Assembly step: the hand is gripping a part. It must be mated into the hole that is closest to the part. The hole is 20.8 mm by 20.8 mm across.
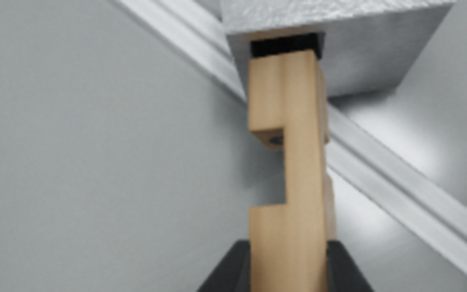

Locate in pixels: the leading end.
[288, 67]

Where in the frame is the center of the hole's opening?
[287, 51]

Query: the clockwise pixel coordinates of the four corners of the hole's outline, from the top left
[247, 41], [326, 30], [321, 60], [253, 69]

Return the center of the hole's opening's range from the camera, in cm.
13.1 cm

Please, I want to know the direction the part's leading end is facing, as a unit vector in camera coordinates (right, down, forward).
[-0.04, -0.90, 0.43]

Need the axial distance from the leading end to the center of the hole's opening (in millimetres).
2.9 mm

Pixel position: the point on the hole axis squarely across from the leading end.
[288, 61]

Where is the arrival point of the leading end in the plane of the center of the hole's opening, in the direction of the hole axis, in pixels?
[286, 58]

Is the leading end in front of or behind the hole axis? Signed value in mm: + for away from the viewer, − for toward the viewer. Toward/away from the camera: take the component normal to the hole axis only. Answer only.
5.2

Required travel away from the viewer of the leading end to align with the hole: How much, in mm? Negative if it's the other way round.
-5.2

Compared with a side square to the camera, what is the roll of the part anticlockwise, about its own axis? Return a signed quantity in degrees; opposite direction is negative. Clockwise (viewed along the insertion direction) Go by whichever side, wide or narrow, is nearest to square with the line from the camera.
13

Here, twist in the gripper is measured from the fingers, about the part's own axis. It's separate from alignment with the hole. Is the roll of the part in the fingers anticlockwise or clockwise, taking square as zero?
anticlockwise

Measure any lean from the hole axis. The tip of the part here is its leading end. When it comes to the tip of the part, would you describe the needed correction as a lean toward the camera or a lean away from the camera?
Toward

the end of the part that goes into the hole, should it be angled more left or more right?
left

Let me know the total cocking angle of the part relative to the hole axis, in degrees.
9 degrees
